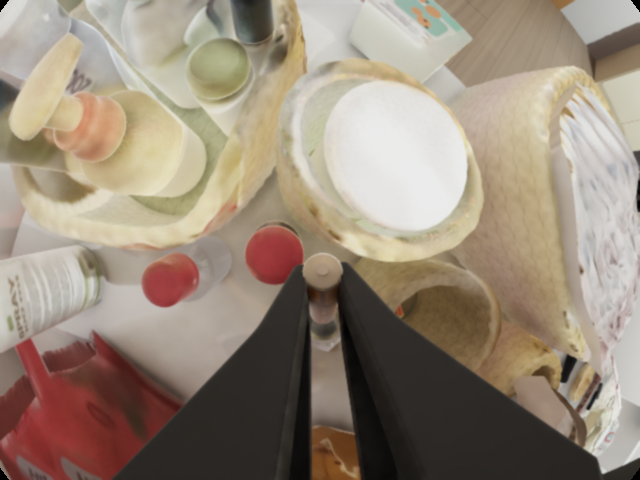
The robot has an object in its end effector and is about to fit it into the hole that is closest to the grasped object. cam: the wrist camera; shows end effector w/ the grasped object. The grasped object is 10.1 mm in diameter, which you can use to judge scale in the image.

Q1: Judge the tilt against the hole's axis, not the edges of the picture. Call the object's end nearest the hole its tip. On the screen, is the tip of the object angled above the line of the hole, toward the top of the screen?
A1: Yes
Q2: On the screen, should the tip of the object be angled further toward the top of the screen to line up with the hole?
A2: No
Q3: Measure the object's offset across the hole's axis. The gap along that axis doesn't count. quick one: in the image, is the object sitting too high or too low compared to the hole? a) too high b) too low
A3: b
